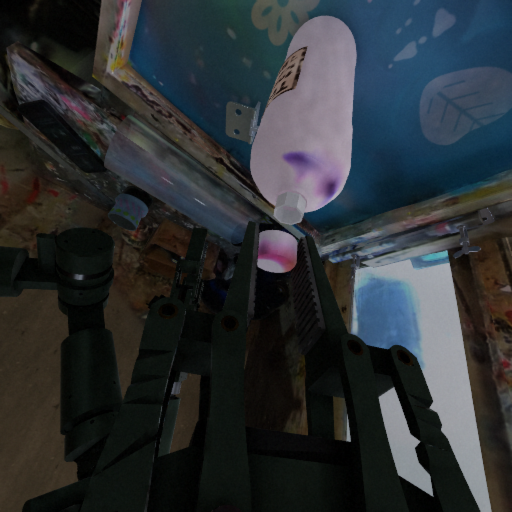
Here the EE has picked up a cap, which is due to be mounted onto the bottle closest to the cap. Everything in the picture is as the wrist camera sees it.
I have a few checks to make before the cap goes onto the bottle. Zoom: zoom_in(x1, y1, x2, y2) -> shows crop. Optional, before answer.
zoom_in(230, 170, 340, 280)
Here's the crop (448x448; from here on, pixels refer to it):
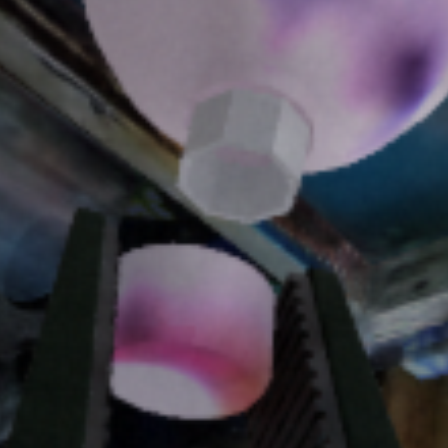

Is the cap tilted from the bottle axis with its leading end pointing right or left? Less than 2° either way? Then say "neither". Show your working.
Leading end at (188, 295)
10 mm back along its center line: (181, 349)
If it were straight, that would be at (175, 348)
The difference has a component of 6.4 px right
At about 6.53 px/mm, that's 6.4 / 6.53 = 1.0 mm
Its back end leans asin(1.0 / 10) = 6° that way, so its leading end points left
So: Left

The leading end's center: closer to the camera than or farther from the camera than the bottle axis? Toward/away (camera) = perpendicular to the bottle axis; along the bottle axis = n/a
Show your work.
Leading end at (188, 295), bottle at (236, 184)
Gap along the axis ≈ 28.2 mm
Pushed straight on, it lands at (221, 160)
Its miss has a component of 19.9 px closer to the camera
Scale that way ≈ 3.74 px/mm
Offset = 19.9 / 3.74 = 5.3 mm
So: Closer

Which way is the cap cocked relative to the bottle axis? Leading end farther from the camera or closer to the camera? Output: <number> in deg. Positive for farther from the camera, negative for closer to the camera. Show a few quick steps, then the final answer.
If it were straight, the cap would be seen about 58° from end-on
It's seen about 57° from end-on
Its back end leans 58 - 57 = 1° closer to the camera, so its leading end points farther from the camera
So: 1

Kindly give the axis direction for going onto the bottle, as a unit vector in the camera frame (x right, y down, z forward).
[0.24, -0.85, 0.46]

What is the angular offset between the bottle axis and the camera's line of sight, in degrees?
51°

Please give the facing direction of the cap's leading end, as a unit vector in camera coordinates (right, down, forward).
[0.14, -0.86, 0.49]
